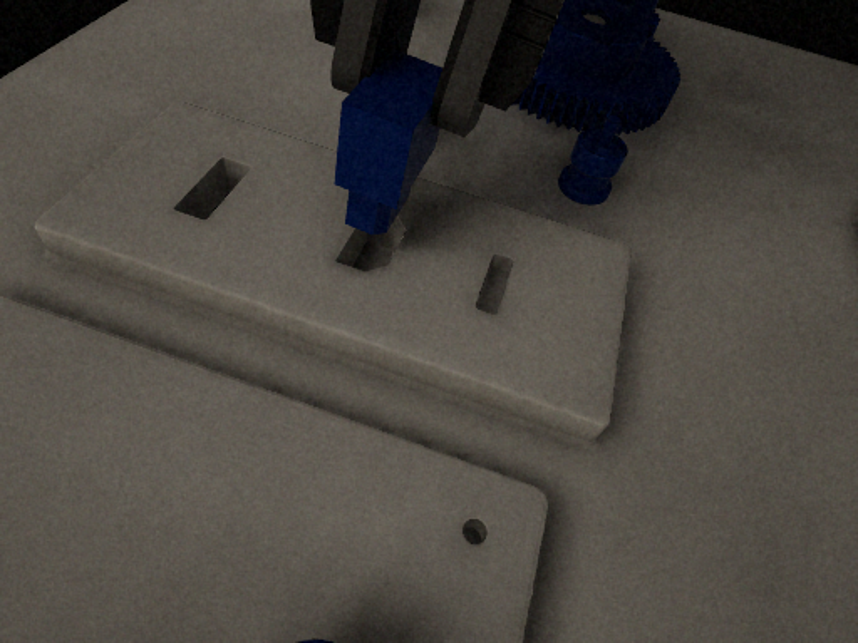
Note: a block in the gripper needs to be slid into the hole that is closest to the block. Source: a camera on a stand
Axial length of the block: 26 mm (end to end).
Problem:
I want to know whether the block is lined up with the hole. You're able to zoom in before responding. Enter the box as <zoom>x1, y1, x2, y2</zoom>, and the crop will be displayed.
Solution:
<zoom>220, 40, 490, 310</zoom>
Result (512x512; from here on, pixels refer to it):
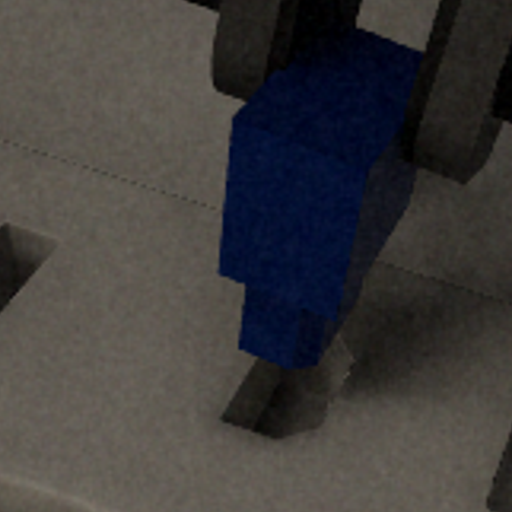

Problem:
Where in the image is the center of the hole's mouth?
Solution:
(294, 377)

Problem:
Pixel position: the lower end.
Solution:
(304, 316)

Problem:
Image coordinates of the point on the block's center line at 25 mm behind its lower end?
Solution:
(343, 100)

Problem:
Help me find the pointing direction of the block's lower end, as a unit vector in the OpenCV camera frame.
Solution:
[-0.20, 0.60, 0.78]

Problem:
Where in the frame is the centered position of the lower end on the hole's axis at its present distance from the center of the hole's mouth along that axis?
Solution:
(299, 318)

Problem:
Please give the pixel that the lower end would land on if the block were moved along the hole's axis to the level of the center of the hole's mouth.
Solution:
(299, 375)

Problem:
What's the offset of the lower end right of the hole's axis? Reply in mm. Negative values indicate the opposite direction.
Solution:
0.5
